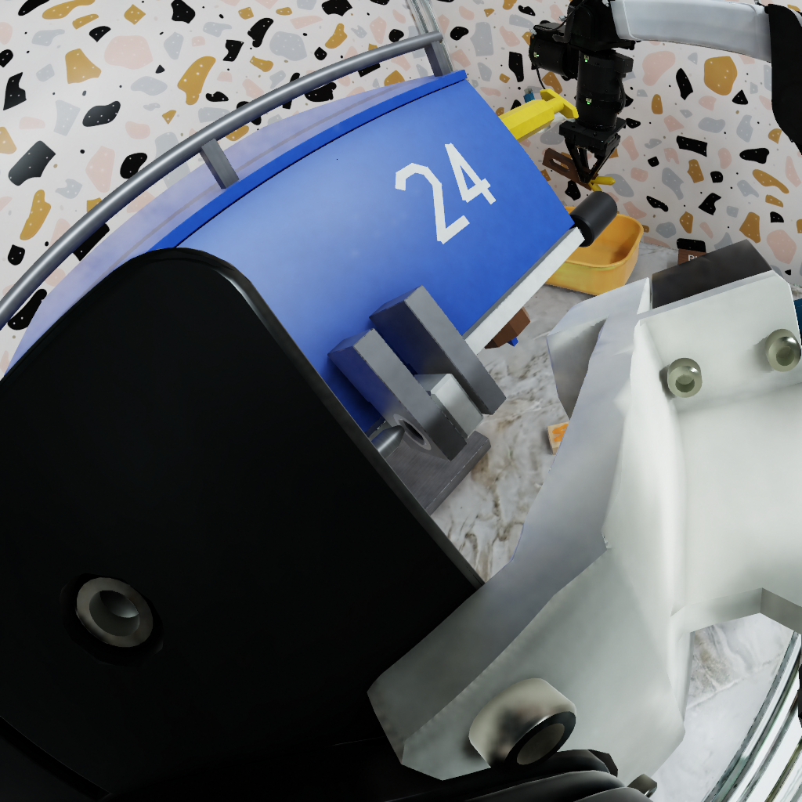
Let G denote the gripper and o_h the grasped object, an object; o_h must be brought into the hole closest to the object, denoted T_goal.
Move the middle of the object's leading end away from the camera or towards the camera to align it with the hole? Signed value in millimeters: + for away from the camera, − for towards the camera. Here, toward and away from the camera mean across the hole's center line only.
2.0
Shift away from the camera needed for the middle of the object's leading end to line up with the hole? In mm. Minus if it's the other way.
2.0
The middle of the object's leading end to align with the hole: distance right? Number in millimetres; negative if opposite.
3.1
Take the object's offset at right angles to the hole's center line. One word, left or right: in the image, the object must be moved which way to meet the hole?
right
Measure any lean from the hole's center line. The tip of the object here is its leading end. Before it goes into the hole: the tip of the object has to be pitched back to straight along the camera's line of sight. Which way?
Toward the lens
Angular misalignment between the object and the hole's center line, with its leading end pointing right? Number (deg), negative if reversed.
2
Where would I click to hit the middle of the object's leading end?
(402, 427)
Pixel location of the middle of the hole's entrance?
(412, 432)
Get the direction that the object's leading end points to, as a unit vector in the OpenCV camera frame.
[0.69, -0.63, 0.35]
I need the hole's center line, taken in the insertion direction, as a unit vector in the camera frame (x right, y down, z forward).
[0.68, -0.68, 0.26]
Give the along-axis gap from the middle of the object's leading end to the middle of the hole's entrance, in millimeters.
1.7 mm
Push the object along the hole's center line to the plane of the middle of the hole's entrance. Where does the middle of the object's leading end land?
(405, 424)
